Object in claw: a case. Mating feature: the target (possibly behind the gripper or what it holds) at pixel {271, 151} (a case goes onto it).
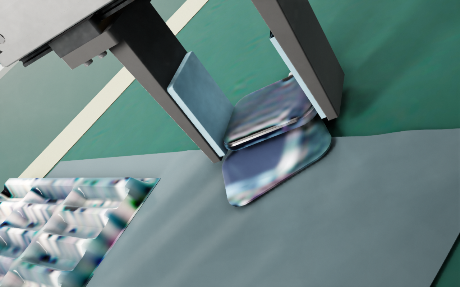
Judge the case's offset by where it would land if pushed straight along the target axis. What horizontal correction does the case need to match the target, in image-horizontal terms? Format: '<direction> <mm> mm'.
left 11.7 mm
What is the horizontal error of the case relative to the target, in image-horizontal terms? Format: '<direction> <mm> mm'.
right 11.7 mm
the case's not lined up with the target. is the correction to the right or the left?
to the left
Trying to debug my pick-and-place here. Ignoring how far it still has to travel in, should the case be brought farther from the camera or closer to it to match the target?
Closer
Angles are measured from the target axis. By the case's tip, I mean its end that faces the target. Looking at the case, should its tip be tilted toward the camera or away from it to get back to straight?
away
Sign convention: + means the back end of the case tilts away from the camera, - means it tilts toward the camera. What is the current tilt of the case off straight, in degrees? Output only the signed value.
+2
